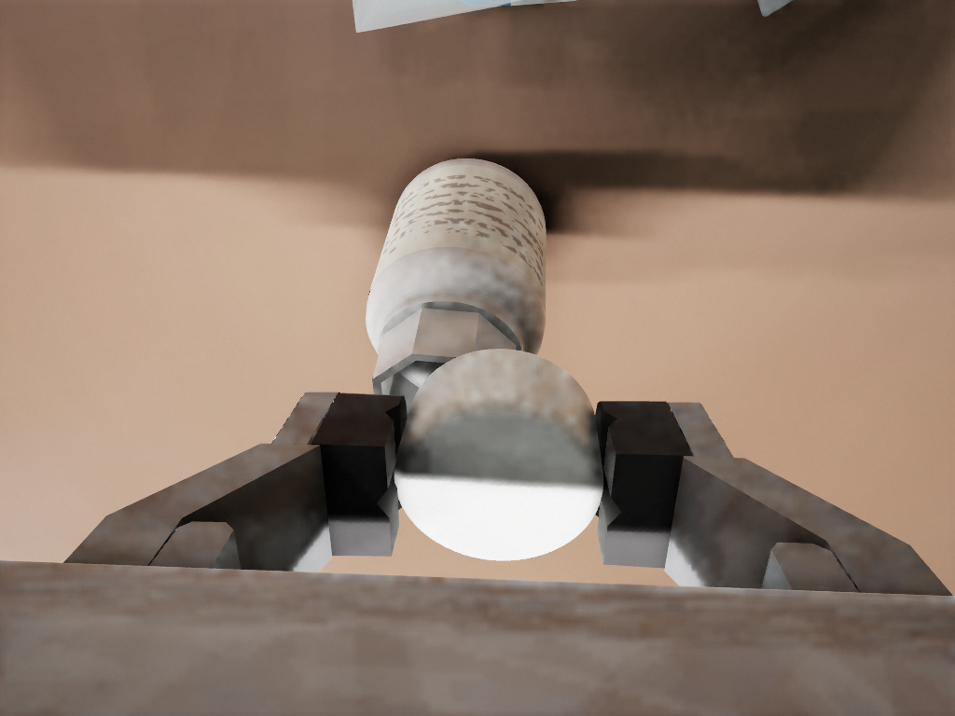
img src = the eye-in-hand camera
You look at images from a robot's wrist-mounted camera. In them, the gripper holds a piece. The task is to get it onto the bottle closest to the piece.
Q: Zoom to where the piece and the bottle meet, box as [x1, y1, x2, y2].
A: [220, 120, 720, 620]
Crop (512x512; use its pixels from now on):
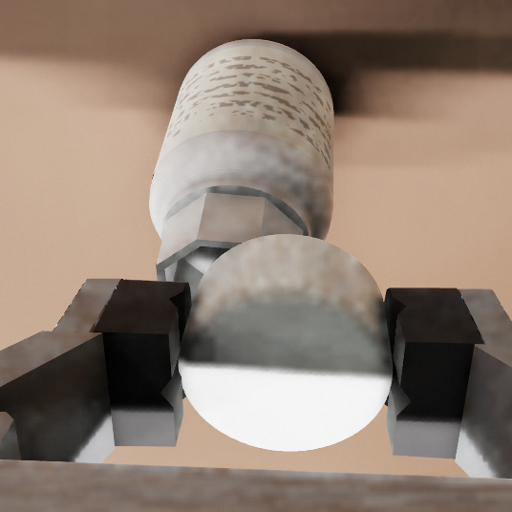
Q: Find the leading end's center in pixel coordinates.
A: (288, 316)
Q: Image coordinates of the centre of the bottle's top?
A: (228, 291)
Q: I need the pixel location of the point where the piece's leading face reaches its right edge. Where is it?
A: (383, 328)
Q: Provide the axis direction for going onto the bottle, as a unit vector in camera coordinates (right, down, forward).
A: [0.08, -0.71, 0.70]
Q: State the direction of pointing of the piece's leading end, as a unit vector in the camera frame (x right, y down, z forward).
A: [0.08, -0.50, 0.86]
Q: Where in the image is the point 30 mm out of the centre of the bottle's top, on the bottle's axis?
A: (200, 470)
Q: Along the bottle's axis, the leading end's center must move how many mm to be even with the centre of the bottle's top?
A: 4.1 mm
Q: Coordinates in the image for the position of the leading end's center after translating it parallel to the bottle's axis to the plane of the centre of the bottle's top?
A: (289, 295)
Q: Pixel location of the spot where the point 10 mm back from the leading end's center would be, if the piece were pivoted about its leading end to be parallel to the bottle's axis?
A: (284, 371)
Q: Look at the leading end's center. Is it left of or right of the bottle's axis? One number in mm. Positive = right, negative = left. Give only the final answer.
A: 9.9
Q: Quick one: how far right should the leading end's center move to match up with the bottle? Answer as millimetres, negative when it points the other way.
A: -9.9
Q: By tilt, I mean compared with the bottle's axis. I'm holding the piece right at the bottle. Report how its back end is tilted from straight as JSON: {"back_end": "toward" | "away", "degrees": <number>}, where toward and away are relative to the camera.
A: {"back_end": "toward", "degrees": 15}
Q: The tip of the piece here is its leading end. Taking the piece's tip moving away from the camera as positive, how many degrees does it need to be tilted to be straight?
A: -15°
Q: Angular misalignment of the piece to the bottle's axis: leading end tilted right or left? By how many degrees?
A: 1 deg right
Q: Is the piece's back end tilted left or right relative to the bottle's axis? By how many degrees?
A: 1 deg left
